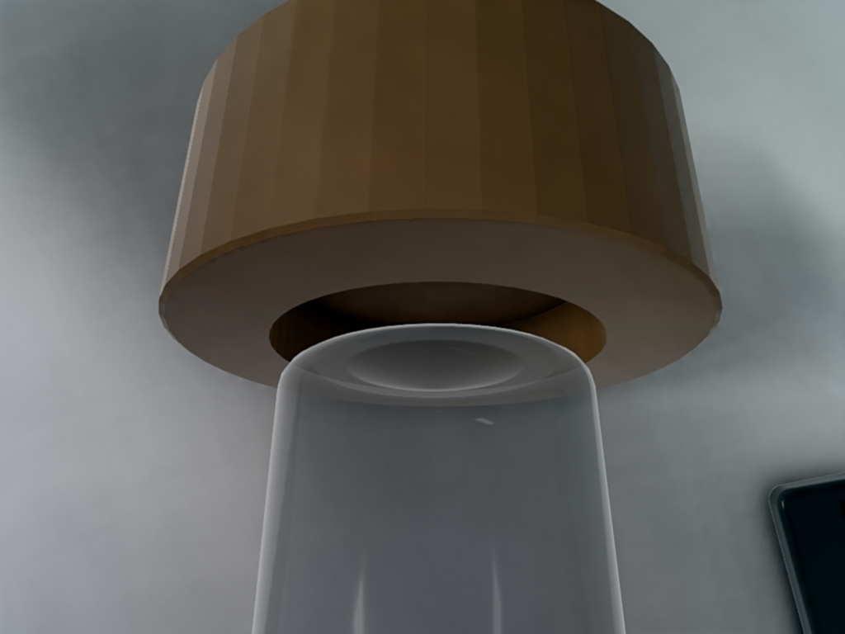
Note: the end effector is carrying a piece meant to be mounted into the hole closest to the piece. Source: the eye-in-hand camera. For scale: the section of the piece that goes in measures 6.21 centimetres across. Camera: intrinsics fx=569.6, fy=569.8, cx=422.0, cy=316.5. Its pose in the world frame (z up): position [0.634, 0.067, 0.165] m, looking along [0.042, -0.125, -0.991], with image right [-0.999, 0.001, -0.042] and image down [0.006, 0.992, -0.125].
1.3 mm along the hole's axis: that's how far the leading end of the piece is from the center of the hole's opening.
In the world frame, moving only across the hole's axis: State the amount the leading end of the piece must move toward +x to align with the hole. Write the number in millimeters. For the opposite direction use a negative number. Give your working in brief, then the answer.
Move to the right ≈ 0.3 mm, along [-1.00, 0.00, -0.02]
Move away from the viewer ≈ -8.0 mm, along [0.02, 0.25, -0.97]
x: 0.3 × -1.0 + -8.0 × 0.02 = -0.5 mm
=> -0.5
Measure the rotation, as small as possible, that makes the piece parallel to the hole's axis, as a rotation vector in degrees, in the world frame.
[0, 0, -1]
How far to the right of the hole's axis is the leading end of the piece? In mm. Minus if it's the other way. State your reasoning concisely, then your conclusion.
Leading end at x=435, y=369, hole at x=436, y=350
Gap along the axis ≈ 1.3 mm
Pushed straight in, it lands at x=435, y=363
Its miss has a component of 1.6 px to the left
Scale that way ≈ 5.01 px/mm
Offset = 1.6 / 5.01 = 0.3 mm
=> -0.3
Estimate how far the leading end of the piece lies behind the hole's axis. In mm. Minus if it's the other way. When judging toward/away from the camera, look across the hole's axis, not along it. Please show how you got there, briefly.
Leading end at x=435, y=369, hole at x=436, y=350
Gap along the axis ≈ 1.3 mm
Pushed straight in, it lands at x=435, y=363
Its miss has a component of 12.1 px away from the viewer
Scale that way ≈ 1.51 px/mm
Offset = 12.1 / 1.51 = 8.0 mm
=> 8.0
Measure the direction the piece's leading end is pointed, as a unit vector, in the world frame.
[0.01, -0.97, -0.25]
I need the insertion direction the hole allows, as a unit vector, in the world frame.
[0.00, -0.97, -0.25]
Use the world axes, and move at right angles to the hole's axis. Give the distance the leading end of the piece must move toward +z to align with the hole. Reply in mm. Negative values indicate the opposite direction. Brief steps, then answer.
Move to the right ≈ 0.3 mm, along [-1.00, 0.00, -0.02]
Move away from the viewer ≈ -8.0 mm, along [0.02, 0.25, -0.97]
z: 0.3 × -0.02 + -8.0 × -0.97 = 7.8 mm
=> 7.8
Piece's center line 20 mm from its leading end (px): x=436, y=469
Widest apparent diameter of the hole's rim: 337 px
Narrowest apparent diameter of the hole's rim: 109 px
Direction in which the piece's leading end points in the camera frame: [0.00, -0.93, 0.37]
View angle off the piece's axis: 74 degrees
